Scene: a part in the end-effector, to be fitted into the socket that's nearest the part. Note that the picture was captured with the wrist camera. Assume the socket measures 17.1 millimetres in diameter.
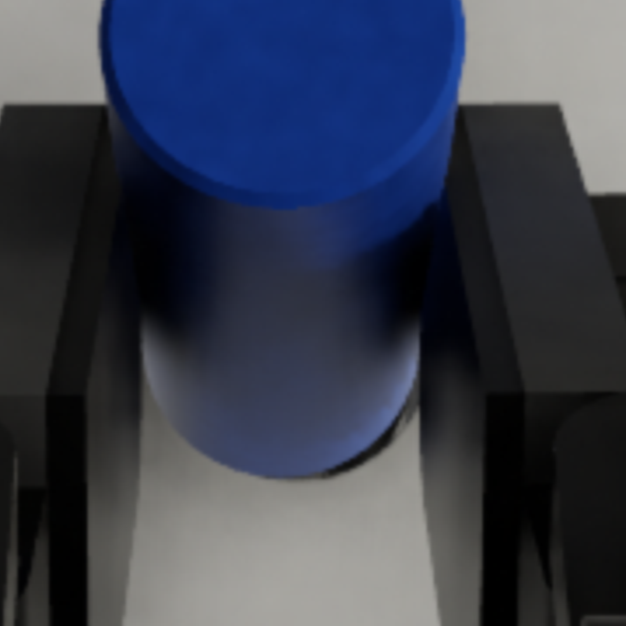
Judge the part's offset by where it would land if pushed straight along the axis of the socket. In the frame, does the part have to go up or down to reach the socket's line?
It has to go up in the frame.

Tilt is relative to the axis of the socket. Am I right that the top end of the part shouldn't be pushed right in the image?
No

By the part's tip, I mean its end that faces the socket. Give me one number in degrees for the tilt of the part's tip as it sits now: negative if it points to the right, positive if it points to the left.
-7°

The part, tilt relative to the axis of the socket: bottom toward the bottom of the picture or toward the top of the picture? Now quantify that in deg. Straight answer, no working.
5° down

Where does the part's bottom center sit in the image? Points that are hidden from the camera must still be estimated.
x=281, y=342

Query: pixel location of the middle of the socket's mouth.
x=294, y=338

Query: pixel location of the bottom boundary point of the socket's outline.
x=292, y=480

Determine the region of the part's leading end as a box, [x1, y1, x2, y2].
[143, 210, 418, 479]

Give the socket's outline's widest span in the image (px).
278

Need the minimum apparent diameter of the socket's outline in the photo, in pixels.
272

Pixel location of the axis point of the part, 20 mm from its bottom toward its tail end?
x=281, y=236

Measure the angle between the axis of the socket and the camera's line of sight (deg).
13

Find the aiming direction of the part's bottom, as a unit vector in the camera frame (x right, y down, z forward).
[-0.04, 0.44, 0.90]

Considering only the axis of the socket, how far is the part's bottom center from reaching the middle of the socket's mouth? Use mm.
Can't tell exactly from nearly end-on: about 0 to 16 mm. A look from the side would help.

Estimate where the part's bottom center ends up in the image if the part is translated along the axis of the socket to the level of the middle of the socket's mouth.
x=261, y=374

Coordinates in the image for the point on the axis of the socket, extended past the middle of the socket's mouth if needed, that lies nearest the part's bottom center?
x=315, y=305
